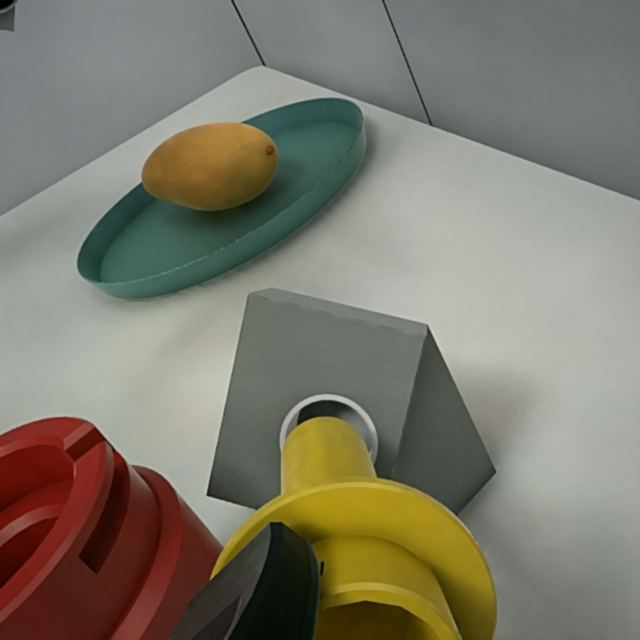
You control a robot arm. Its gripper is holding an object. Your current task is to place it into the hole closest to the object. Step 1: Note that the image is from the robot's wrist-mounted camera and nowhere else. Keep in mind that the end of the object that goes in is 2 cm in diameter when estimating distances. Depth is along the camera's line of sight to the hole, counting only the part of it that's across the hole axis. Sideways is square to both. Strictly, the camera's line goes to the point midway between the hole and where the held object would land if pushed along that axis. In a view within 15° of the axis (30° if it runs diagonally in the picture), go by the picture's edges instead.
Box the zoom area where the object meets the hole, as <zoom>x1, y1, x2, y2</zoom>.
<zoom>170, 360, 450, 640</zoom>
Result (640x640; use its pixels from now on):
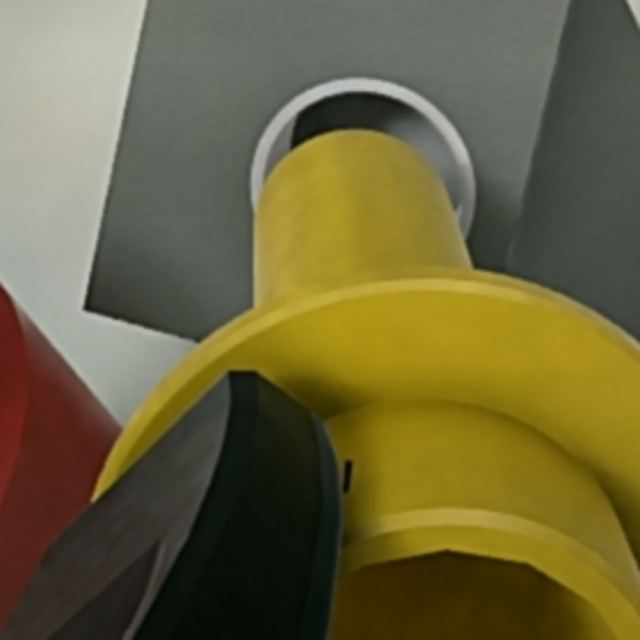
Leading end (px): (352, 222)
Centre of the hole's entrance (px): (361, 190)
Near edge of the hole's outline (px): (408, 103)
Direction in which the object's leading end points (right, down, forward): [-0.05, -0.17, 0.98]
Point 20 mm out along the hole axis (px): (331, 246)
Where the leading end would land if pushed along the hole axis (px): (365, 199)
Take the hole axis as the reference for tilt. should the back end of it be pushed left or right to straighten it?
left
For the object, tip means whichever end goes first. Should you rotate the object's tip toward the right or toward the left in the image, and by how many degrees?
Toward the right, 13°
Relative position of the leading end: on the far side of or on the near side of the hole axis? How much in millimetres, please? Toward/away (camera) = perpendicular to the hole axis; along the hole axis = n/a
0.7 mm to the far side
